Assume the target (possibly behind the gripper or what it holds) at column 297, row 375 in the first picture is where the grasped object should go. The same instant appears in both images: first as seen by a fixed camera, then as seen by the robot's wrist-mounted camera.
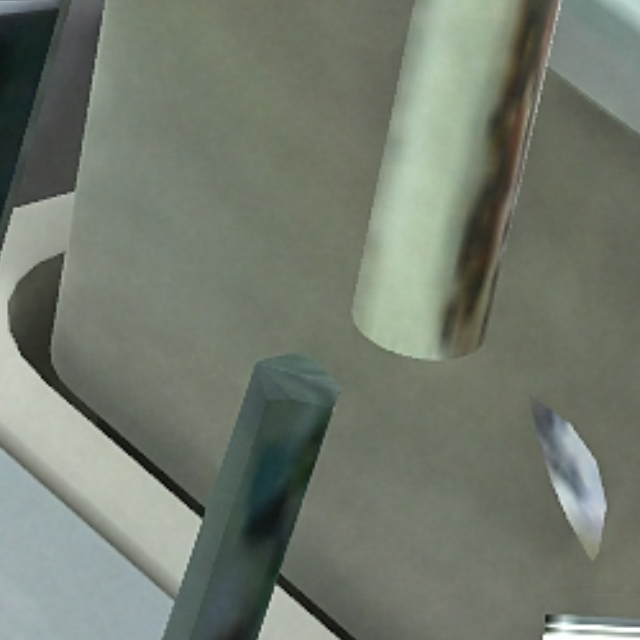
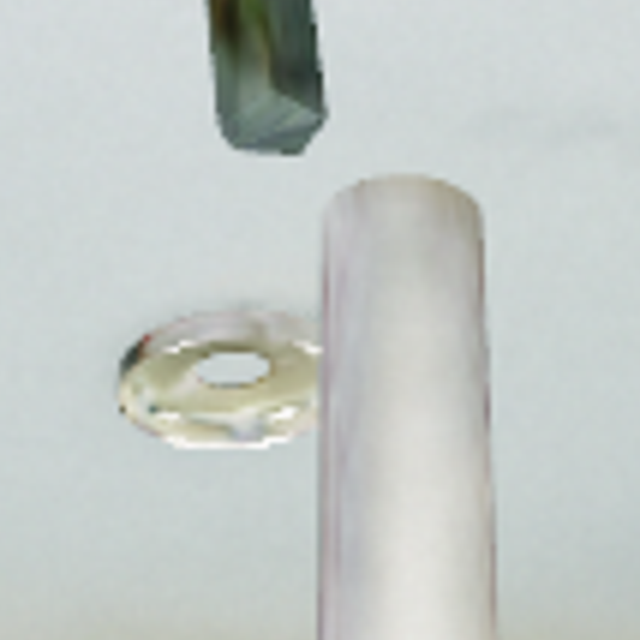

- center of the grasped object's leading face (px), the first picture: [419, 322]
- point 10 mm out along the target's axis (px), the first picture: [323, 286]
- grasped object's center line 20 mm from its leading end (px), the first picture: [459, 131]
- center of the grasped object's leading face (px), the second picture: [401, 219]
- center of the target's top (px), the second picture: [273, 132]
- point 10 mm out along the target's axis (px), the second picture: [280, 235]
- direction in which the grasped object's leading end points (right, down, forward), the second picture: [0.00, -0.93, 0.35]
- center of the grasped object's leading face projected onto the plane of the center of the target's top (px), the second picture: [388, 109]
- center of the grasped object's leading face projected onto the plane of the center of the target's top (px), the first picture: [389, 416]

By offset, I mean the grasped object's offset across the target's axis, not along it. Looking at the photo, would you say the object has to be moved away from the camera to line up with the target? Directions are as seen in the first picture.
Yes
